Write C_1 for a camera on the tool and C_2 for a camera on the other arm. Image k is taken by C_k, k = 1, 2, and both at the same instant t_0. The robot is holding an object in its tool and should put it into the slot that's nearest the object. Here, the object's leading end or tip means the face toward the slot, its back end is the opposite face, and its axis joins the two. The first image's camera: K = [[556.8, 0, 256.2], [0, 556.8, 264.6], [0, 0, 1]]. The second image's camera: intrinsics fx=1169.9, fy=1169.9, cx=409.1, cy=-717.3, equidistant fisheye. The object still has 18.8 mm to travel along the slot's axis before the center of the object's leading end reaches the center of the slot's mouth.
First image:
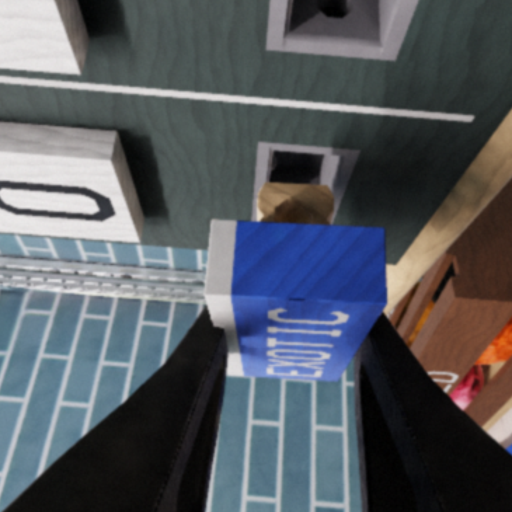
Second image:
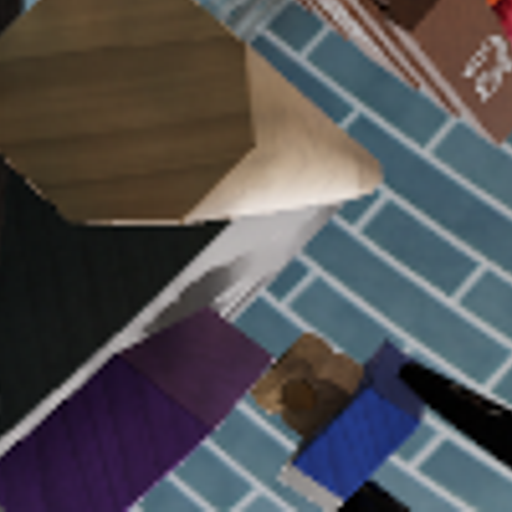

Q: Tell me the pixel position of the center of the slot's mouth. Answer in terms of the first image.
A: (298, 191)

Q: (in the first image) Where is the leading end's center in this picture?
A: (292, 218)

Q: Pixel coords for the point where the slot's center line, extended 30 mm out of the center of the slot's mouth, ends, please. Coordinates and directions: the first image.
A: (295, 281)

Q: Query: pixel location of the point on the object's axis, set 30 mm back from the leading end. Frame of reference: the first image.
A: (288, 325)

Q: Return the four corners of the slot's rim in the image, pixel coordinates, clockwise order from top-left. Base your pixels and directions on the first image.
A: (271, 151), (343, 156), (320, 223), (262, 219)

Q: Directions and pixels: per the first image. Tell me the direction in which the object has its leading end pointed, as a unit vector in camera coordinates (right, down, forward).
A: [0.06, -0.92, 0.38]

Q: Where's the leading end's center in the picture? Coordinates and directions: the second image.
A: (278, 360)

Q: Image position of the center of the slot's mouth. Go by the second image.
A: (239, 304)

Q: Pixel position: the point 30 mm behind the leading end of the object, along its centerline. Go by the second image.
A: (368, 423)

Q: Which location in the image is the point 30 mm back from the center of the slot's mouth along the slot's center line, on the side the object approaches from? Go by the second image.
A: (323, 367)

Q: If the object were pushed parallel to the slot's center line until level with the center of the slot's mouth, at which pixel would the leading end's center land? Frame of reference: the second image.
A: (223, 318)

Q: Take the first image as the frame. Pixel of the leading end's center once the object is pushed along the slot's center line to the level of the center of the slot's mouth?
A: (295, 159)

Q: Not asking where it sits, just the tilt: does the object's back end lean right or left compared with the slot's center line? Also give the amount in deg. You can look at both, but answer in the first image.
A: 0 degrees

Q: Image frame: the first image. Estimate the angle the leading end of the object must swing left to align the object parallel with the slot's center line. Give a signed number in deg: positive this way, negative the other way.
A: 0

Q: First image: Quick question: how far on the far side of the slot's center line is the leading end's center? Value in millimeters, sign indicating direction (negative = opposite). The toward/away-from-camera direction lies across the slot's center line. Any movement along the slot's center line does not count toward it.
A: -18.0

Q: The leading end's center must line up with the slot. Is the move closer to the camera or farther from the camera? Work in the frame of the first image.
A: Farther

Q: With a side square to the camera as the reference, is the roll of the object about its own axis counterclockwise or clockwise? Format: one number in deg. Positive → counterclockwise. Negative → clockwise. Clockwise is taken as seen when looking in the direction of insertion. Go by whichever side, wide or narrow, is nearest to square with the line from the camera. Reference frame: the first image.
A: -2

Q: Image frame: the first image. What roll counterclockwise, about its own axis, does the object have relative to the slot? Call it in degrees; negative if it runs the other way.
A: 3

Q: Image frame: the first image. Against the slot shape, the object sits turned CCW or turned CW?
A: CCW

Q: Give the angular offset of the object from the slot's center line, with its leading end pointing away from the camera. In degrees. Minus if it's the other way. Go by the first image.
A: 0
